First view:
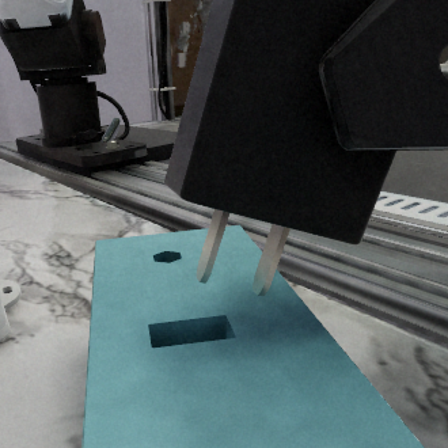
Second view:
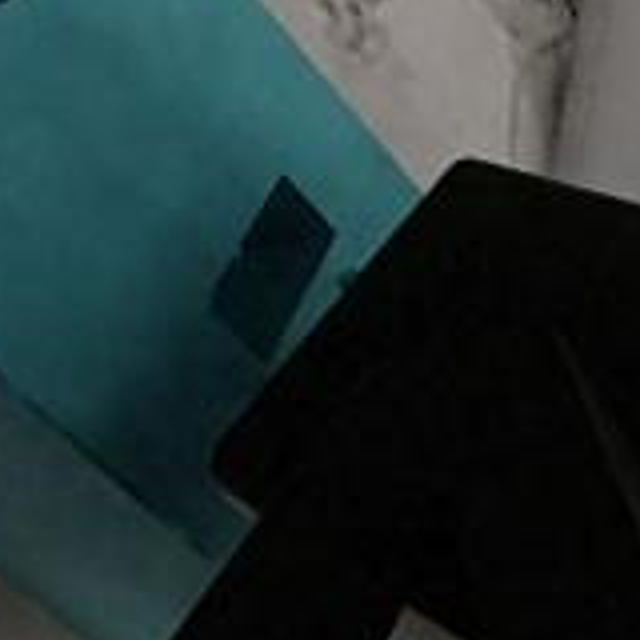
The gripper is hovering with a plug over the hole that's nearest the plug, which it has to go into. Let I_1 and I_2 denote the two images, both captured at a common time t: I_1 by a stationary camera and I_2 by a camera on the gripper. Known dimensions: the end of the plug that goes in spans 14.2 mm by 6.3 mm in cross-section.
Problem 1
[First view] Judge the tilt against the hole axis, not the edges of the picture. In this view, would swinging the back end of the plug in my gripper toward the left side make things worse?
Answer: No

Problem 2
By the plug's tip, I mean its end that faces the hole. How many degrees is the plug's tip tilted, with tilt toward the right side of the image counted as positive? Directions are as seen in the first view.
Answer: -19°

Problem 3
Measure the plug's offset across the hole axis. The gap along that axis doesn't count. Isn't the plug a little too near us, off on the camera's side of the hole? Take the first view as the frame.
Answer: No

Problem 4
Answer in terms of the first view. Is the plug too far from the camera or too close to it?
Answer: Too far from the camera, by 3.1 mm.

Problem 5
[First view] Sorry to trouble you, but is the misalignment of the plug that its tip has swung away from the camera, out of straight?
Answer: No

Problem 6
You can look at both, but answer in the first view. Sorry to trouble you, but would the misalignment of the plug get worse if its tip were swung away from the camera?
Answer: No

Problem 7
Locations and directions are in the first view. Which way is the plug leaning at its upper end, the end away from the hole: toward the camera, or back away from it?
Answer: Back away from it

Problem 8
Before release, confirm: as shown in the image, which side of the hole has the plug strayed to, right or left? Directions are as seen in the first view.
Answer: Right
